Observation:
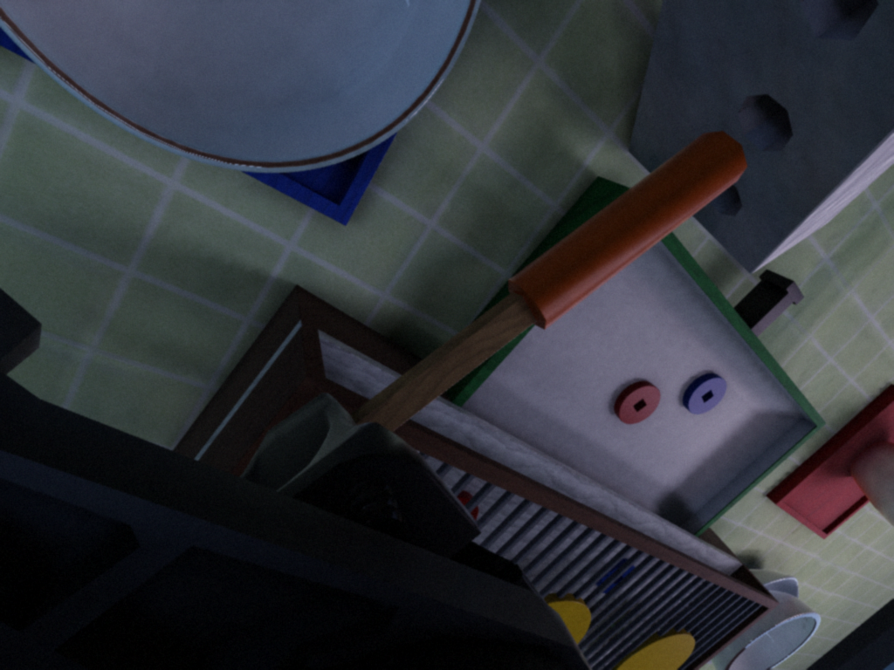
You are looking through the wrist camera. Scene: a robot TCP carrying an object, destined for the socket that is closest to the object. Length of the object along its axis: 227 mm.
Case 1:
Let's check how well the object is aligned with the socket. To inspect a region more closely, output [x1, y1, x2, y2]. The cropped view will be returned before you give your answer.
[494, 0, 894, 400]
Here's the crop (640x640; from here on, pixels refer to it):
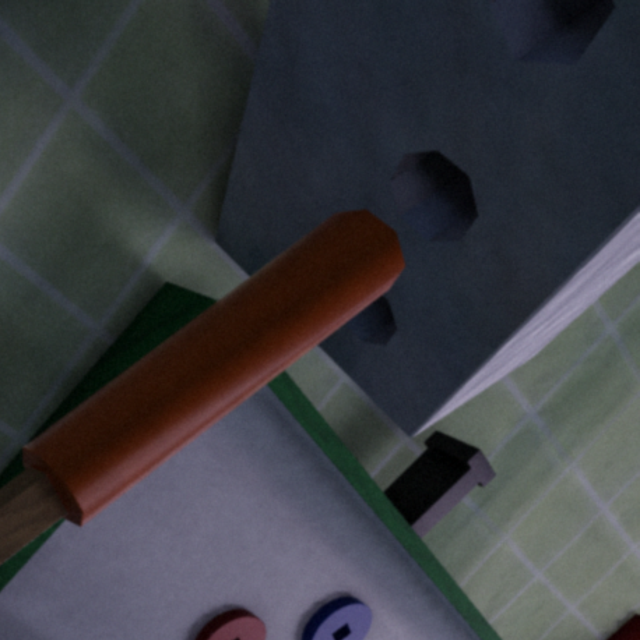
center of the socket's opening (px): [432, 197]
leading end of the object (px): [363, 250]
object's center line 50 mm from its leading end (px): [156, 408]
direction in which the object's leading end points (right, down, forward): [0.79, -0.60, 0.10]
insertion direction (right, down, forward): [0.83, -0.56, -0.03]
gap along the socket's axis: 20.6 mm
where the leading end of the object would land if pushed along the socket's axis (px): [458, 186]
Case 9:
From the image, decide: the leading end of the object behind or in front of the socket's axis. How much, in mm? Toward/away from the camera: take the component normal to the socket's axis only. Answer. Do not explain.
in front, 6.7 mm
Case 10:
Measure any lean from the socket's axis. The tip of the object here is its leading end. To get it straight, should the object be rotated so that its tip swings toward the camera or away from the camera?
Toward the camera
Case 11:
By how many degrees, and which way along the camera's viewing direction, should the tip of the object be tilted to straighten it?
8° toward the camera
